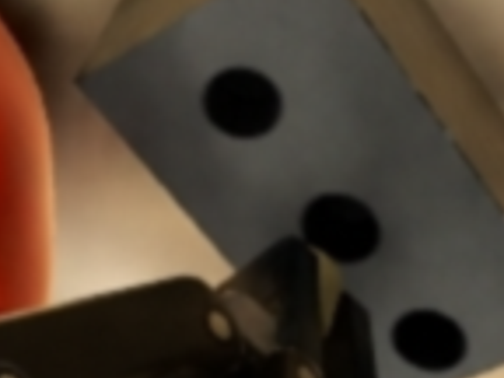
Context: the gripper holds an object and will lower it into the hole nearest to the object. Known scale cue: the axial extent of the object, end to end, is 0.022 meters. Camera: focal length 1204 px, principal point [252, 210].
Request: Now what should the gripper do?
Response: Tilt the object's back end 6° right and 7° closer to the camera, pivoting on its leading end. Move the object 4.3 mm right and 5.7 mm closer to the camera. Then push it straight in.
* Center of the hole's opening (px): [340, 228]
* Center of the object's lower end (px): [309, 269]
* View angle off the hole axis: 36°
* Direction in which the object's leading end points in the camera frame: [0.27, -0.65, 0.71]
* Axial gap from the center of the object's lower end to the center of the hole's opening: 6.2 mm
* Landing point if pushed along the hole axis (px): [313, 249]
